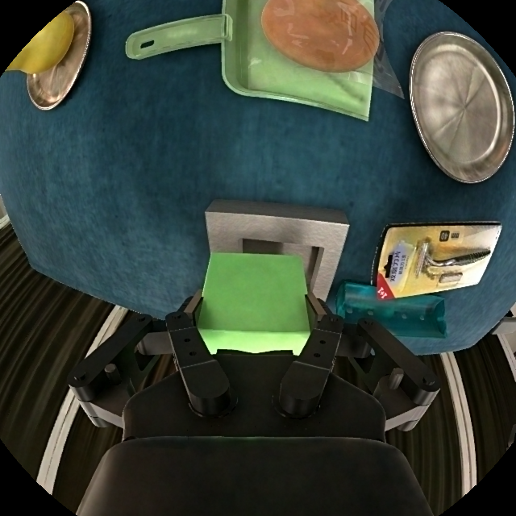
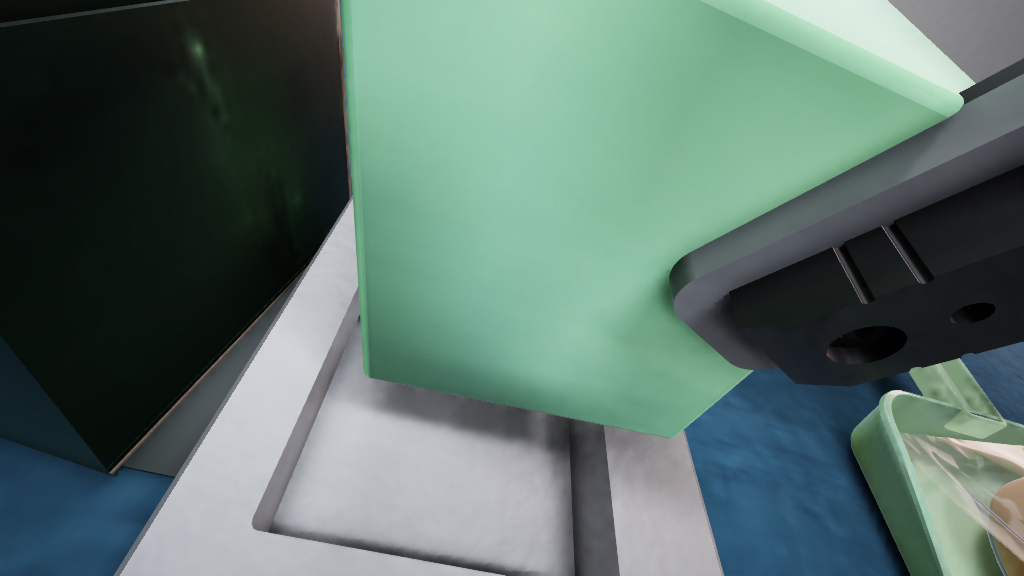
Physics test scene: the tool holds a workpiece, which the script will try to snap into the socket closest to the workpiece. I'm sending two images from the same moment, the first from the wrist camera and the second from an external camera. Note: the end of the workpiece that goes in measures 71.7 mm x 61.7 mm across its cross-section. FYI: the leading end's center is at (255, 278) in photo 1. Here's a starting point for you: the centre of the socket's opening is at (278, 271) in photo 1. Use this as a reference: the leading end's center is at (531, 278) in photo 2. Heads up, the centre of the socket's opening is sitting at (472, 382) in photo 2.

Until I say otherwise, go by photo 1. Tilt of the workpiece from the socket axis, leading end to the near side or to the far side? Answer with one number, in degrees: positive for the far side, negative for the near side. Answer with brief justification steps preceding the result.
Leading end at (255, 278)
50 mm back along its center line: (251, 330)
If it were straight, that would be at (244, 326)
The difference has a component of 3.3 px to the far side
At about 0.72 px/mm, that's 3.3 / 0.72 = 4.6 mm
Its back end leans asin(4.6 / 50) = 5° that way, so its leading end points to the near side
Answer: -5
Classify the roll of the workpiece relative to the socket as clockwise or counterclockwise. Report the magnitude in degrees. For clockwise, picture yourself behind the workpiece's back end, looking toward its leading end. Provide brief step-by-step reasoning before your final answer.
Across its leading end, its midline runs from (215, 276) to (295, 279)
Matched to the socket, that would run from (215, 276) to (296, 279)
So it's rolled about 1° clockwise
Answer: clockwise, 1°
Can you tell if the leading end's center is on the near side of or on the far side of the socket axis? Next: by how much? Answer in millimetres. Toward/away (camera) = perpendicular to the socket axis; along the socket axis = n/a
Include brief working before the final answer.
Photo 1: leading end at (255, 278), socket at (278, 271)
Photo 2: leading end at (531, 278), socket at (472, 382)
Let g be the gap along the axis, d the offset away from photo 1's camera, and s the offset to the right in photo 1
s ≈ -19.3 mm
In photo 1 it looks 8.2 mm out along the axis: 0.67 g + 0.74 d + 0.05 s = 8.2
In photo 2 it looks 2.2 mm across the axis (right is positive): -0.98 d + 0.17 s = 2.2
Solving: g = 19.9 mm, d = -5.6 mm
Answer: near side, 5.6 mm
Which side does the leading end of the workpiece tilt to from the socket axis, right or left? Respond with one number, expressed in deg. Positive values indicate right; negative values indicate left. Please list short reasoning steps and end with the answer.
Leading end at (255, 278)
50 mm back along its center line: (251, 330)
If it were straight, that would be at (244, 326)
The difference has a component of 7.2 px right
At about 1.39 px/mm, that's 7.2 / 1.39 = 5.2 mm
Its back end leans asin(5.2 / 50) = 6° that way, so its leading end points left
Answer: -6
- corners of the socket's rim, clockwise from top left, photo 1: (236, 237), (324, 246), (311, 297), (239, 290)
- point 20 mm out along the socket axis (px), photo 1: (276, 286)
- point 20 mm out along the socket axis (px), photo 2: (499, 327)
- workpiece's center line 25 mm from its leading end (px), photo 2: (563, 193)
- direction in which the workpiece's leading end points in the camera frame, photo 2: [-0.22, 0.66, 0.71]
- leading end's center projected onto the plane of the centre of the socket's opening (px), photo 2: (505, 331)
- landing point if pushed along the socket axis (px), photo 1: (258, 263)
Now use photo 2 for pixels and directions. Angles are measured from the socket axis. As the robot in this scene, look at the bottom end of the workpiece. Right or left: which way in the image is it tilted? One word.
right
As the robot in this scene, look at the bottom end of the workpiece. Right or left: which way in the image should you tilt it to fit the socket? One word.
left
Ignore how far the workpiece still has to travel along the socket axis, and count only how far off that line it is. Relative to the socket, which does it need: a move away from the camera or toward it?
toward
